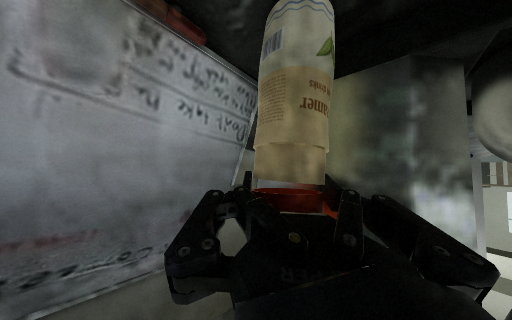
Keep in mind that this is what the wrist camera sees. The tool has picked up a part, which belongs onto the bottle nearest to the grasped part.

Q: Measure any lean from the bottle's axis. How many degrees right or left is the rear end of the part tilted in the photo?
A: 4° right.
